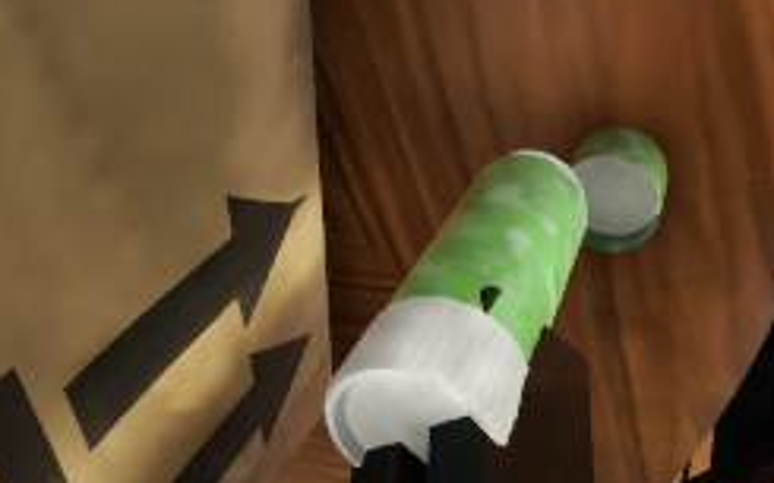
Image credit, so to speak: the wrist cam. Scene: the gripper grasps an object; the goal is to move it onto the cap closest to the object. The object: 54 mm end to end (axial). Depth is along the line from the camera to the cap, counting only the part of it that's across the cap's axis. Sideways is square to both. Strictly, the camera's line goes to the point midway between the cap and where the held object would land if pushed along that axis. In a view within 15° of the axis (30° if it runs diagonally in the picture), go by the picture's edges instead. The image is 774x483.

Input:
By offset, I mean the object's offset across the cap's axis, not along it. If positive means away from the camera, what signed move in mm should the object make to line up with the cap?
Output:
+3.2 mm

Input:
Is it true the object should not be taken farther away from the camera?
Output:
No

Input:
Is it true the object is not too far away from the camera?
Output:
Yes

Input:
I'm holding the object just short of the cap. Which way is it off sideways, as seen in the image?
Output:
Left.

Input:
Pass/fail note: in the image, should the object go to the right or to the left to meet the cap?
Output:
To the right
